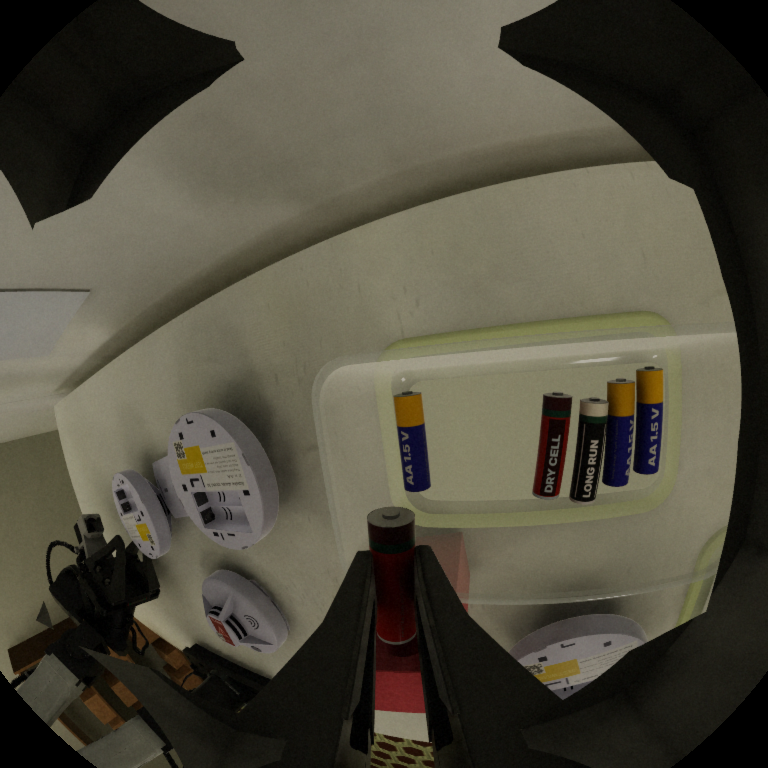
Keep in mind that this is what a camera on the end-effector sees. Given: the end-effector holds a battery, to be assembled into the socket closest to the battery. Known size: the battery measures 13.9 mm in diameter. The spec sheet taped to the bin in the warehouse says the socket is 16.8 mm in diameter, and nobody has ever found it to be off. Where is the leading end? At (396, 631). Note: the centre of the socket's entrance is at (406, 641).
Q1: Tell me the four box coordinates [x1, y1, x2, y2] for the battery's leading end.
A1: [377, 618, 416, 645]
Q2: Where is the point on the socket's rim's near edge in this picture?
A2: (412, 655)
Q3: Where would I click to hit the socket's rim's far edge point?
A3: (401, 627)
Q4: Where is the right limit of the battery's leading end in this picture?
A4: (416, 627)
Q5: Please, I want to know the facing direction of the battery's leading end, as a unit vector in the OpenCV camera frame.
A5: [0.05, 1.00, 0.06]
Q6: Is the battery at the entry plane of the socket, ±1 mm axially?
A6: no
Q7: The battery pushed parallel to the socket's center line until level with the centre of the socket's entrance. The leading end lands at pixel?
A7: (402, 646)
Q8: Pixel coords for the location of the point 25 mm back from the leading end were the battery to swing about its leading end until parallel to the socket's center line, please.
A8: (379, 580)
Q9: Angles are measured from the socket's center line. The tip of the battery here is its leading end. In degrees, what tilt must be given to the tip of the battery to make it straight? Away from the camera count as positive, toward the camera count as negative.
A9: -3°
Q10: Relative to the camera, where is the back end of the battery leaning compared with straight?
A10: Toward the camera
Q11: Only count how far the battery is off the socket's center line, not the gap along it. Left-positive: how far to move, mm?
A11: -2.2 mm
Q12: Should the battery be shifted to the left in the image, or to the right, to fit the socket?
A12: It should be shifted to the right.
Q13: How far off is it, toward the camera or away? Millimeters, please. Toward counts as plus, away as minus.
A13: +2.4 mm
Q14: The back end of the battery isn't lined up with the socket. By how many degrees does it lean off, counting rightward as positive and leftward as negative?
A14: +11°
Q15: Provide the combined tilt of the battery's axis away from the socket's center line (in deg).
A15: 11
